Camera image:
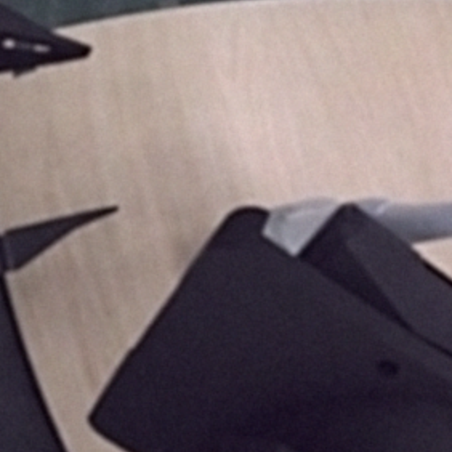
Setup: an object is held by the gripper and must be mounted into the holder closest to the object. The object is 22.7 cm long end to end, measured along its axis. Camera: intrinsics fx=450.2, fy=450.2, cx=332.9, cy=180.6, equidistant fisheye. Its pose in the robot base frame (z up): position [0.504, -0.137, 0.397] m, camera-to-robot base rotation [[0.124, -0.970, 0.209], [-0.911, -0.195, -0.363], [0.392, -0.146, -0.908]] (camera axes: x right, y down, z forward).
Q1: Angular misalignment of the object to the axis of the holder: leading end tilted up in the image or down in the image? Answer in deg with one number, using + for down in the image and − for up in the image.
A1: 0
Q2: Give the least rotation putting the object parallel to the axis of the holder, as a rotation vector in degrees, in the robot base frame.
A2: [6, 2, 0]
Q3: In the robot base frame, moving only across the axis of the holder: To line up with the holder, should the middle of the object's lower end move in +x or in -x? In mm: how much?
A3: 0.7 mm +x
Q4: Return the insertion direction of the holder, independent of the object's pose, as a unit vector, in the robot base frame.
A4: [0.00, 0.00, -1.00]
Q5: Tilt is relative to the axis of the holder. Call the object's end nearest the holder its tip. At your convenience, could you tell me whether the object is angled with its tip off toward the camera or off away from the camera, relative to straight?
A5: Away
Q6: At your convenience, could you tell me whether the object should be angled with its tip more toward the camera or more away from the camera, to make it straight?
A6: Toward
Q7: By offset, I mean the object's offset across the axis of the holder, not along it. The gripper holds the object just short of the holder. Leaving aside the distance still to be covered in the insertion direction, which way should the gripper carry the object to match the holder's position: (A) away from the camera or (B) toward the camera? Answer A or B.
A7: A
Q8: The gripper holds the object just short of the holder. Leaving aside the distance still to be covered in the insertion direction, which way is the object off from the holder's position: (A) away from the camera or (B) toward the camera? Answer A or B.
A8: B
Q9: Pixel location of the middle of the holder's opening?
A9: x=303, y=232
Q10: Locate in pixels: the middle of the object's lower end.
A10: x=300, y=233
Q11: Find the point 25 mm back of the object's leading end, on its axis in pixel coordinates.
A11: x=310, y=232
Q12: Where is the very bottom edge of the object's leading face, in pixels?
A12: x=303, y=251
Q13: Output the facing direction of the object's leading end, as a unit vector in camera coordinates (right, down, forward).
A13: [-0.29, 0.13, 0.95]
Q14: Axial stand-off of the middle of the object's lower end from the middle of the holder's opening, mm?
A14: Can't tell exactly from this far: roughly 0 to 24 mm. A closer look would help.
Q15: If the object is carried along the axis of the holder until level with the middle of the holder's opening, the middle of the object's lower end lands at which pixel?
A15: x=299, y=233
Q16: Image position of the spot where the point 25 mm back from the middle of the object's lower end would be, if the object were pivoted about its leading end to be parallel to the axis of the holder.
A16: x=314, y=231
